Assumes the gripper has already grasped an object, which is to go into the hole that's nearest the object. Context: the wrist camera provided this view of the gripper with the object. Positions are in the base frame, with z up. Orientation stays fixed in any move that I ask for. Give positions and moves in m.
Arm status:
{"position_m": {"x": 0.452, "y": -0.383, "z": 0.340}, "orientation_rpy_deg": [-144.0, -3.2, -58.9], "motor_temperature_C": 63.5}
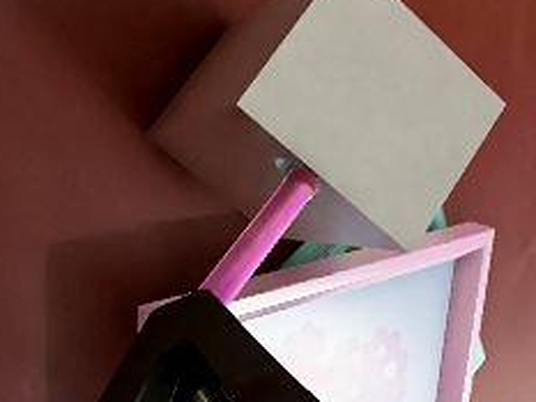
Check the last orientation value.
[-144.0, -3.2, -58.9]

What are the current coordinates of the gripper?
{"x": 0.452, "y": -0.383, "z": 0.340}
